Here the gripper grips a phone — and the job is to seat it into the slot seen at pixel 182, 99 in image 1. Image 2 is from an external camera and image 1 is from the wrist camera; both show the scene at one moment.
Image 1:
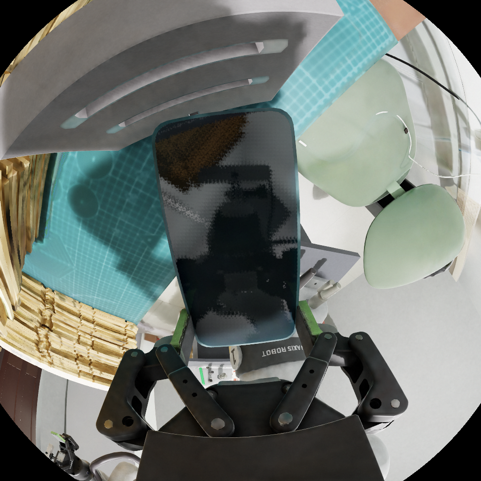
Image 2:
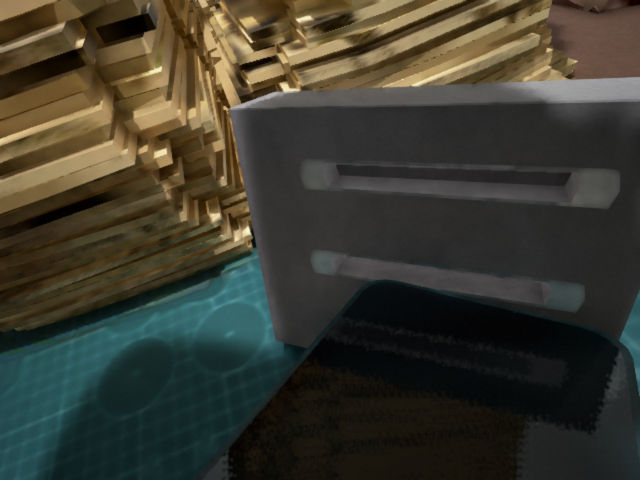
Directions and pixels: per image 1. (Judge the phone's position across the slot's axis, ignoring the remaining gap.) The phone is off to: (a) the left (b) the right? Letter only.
b
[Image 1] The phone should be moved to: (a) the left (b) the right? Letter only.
a
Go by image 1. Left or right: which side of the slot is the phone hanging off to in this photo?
right
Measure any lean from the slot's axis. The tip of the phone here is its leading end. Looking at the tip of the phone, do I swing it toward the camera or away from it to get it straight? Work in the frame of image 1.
Toward
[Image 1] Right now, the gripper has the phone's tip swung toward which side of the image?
Right
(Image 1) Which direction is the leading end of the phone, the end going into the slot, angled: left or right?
right
